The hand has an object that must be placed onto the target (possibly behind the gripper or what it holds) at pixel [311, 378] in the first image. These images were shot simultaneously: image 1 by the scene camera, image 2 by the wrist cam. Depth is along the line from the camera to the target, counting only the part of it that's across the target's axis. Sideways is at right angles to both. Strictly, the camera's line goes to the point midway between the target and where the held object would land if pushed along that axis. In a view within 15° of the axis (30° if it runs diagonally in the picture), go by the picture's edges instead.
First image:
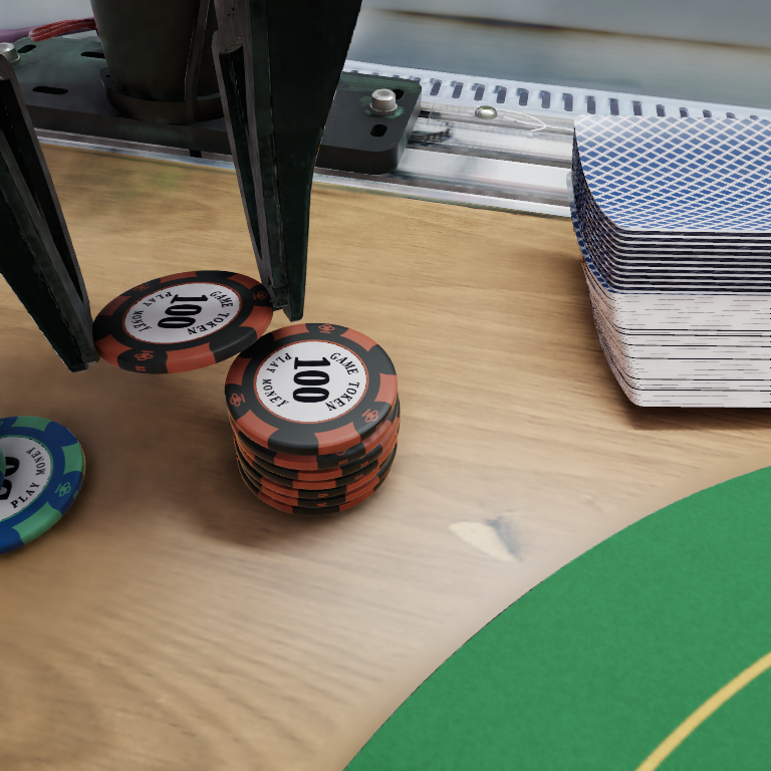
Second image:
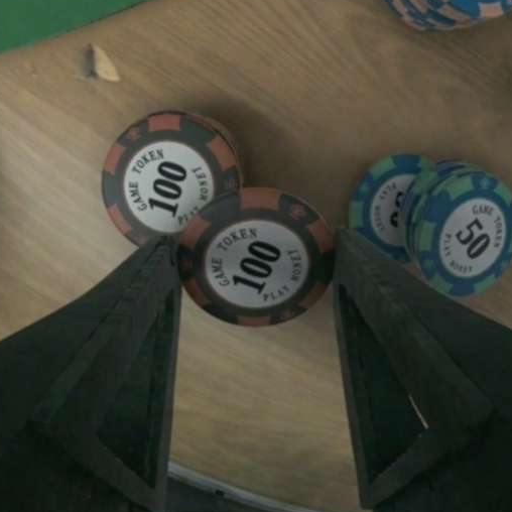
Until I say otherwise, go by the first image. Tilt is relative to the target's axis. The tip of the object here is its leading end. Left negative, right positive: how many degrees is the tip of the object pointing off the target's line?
2.0°
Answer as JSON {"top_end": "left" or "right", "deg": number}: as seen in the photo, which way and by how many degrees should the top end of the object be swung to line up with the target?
{"top_end": "right", "deg": 2.0}
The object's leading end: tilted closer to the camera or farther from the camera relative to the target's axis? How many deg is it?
10.0° closer
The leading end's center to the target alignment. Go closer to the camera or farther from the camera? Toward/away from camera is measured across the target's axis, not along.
closer
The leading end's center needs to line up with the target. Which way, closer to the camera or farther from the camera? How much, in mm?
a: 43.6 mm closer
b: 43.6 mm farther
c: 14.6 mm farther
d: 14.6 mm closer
d
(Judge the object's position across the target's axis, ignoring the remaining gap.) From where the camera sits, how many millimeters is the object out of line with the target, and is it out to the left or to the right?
25.6 mm, to the left
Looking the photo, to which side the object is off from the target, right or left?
Left
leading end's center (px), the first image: (186, 323)
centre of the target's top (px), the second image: (167, 188)
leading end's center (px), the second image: (256, 260)
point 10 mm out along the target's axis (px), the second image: (158, 194)
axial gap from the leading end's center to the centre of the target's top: 9.5 mm
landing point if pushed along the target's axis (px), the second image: (256, 248)
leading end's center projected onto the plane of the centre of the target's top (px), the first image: (194, 353)
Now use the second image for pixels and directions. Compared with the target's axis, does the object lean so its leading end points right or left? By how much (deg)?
5.2° left
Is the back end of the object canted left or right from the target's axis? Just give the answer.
right
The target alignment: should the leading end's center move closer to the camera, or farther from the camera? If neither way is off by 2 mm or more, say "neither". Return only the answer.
closer
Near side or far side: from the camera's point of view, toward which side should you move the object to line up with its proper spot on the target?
Near side
